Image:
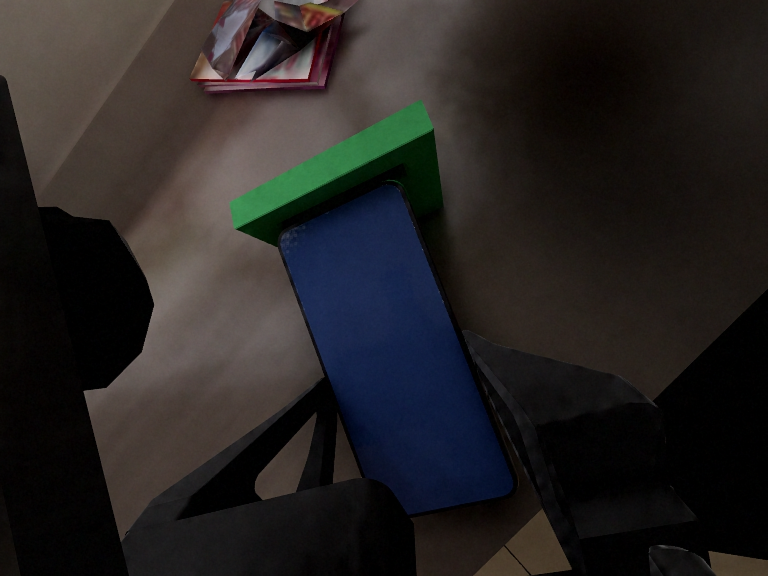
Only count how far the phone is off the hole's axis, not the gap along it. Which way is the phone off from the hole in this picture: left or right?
left

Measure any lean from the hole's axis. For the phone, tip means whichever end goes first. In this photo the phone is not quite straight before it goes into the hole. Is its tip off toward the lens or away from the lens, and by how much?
Toward the lens, 11°

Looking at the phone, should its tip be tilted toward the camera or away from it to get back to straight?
away

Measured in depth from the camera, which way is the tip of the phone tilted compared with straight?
Toward the camera

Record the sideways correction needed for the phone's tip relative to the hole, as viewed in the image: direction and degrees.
Right, 4°

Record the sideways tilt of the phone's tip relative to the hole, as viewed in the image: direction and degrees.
Left, 4°

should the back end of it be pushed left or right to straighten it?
left

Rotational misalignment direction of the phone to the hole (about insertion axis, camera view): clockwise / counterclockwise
clockwise

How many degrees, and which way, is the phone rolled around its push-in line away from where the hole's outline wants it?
2° clockwise.
